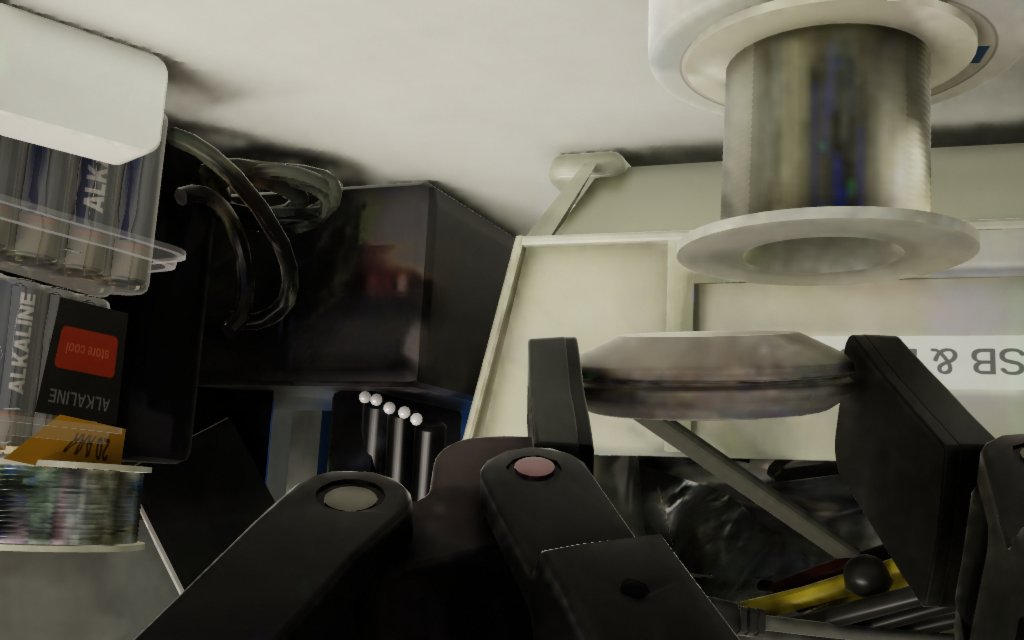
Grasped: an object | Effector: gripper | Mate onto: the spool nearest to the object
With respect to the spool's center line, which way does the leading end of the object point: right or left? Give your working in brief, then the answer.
Leading end at (706, 333)
10 mm back along its center line: (708, 400)
If it were straight, that would be at (705, 400)
The difference has a component of 2.5 px right
At about 6.79 px/mm, that's 2.5 / 6.79 = 0.4 mm
Its rear end leans asin(0.4 / 10) = 2° that way, so its leading end points left
Answer: left
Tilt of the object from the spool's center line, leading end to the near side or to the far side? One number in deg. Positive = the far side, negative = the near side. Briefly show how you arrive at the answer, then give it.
If it were straight, the object would be seen about 81° from end-on
It's seen about 92° from end-on
Its rear end leans 92 - 81 = 11° to the far side, so its leading end points to the near side
Answer: -11
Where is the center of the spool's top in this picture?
(821, 256)
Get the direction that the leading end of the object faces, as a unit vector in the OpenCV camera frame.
[-0.02, -1.00, -0.02]
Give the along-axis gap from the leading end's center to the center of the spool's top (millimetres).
12.1 mm
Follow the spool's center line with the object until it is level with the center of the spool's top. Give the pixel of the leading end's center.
(708, 254)
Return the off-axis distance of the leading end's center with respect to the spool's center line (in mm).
16.6 mm
